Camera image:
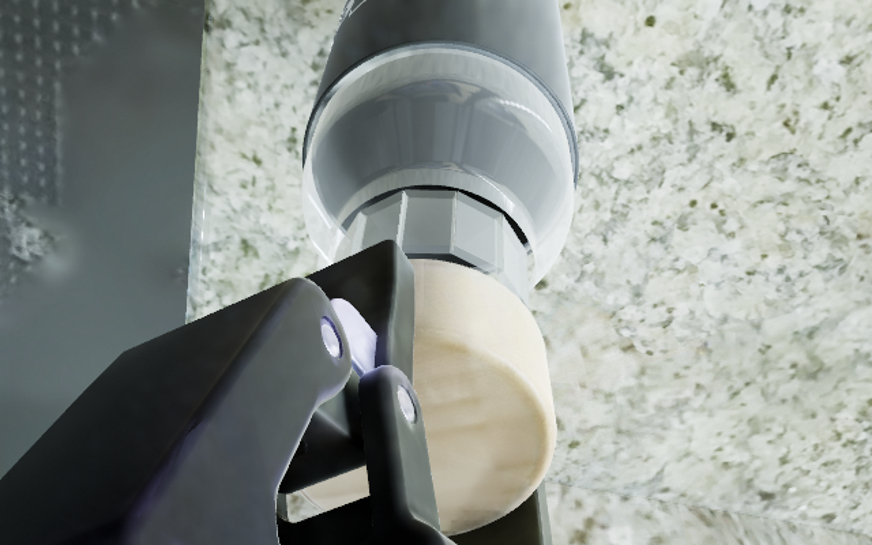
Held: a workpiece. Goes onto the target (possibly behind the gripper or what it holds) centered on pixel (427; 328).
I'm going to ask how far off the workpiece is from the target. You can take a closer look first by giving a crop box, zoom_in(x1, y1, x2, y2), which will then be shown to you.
zoom_in(190, 90, 600, 500)
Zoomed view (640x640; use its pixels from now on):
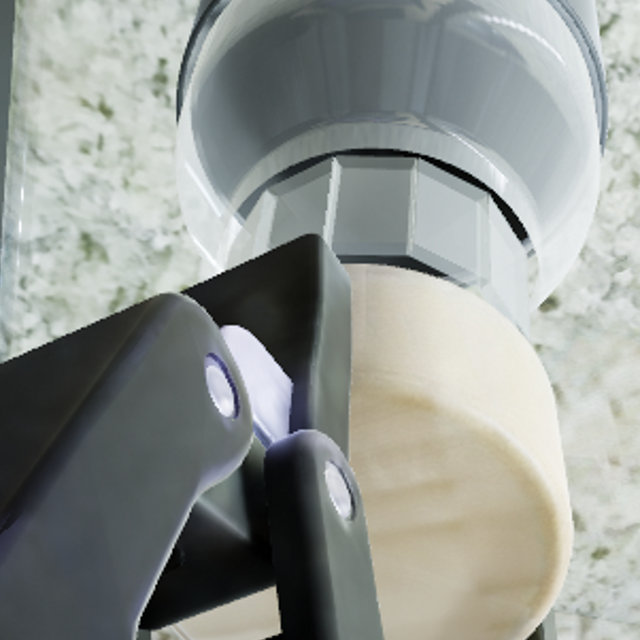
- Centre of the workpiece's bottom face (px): (355, 427)
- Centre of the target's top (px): (371, 372)
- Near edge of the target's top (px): (383, 238)
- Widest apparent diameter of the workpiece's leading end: 399 px
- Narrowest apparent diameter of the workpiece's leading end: 310 px
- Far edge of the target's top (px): (361, 490)
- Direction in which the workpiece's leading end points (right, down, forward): [0.00, -0.56, 0.83]
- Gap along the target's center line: 15 mm
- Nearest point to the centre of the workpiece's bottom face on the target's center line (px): (365, 448)
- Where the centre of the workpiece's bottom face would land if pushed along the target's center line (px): (362, 351)
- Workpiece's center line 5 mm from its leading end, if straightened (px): (353, 454)

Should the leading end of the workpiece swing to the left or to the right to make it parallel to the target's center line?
Right

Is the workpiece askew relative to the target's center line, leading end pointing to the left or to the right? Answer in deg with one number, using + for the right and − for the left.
-3

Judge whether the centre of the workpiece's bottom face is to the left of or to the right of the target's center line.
Left

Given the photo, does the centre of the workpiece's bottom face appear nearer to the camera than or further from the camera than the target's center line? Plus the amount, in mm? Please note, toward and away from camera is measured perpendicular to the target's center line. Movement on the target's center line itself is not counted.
Nearer, 3 mm
